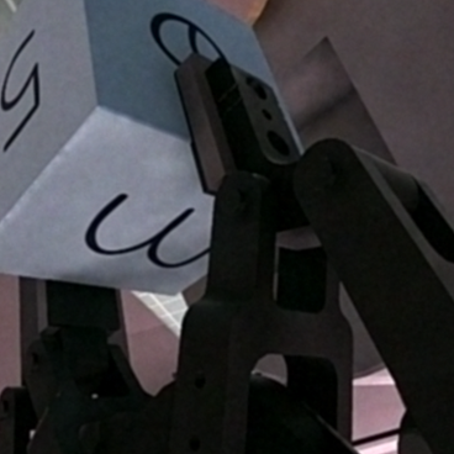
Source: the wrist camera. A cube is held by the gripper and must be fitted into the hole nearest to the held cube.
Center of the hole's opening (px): [293, 158]
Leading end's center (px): [214, 159]
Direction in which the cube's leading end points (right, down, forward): [0.75, 0.25, 0.62]
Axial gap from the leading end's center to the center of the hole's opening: 36.1 mm
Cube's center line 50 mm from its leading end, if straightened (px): [82, 114]
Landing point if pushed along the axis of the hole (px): [283, 183]
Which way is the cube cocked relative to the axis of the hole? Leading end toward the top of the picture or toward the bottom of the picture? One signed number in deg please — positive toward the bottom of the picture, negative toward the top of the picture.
1
